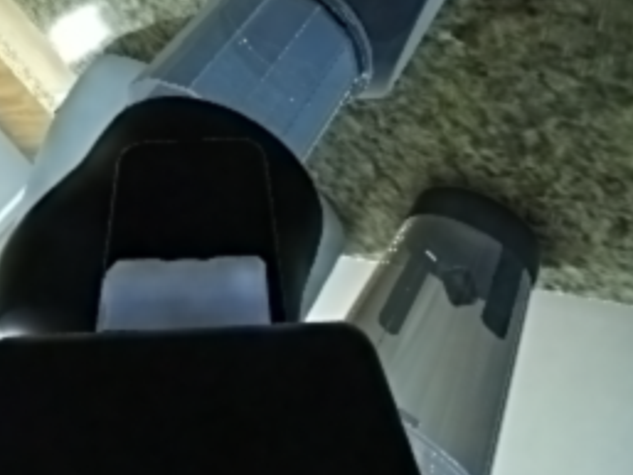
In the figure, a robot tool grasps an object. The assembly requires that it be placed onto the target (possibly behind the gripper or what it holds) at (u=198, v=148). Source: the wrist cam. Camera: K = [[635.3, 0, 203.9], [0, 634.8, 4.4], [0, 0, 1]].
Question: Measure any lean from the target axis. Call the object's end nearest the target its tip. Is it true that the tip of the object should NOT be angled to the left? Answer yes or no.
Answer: yes
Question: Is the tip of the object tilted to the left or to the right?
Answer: The tip is tilted to the left.
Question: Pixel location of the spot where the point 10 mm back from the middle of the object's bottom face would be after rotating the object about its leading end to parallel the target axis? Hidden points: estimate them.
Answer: [174, 236]
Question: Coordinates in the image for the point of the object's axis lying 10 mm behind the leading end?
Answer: [184, 233]
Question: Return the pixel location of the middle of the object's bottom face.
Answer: [205, 195]
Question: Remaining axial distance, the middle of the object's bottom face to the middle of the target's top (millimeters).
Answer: 10.6 mm
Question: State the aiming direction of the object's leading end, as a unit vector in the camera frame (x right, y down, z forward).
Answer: [0.37, -0.45, 0.81]
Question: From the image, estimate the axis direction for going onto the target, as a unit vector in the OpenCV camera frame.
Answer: [0.57, -0.60, 0.56]
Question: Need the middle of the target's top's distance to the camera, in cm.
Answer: 14.1 cm
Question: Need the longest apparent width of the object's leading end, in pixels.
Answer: 242 px
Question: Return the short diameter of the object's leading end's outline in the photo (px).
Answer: 161 px
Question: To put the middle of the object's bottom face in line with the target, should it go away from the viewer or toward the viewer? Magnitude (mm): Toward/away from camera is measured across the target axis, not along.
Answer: Away, 8.6 mm
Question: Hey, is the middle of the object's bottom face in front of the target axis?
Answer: Yes
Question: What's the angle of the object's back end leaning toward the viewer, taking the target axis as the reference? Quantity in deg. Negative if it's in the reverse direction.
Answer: +19
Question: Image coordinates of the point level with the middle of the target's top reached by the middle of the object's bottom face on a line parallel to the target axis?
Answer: [234, 155]
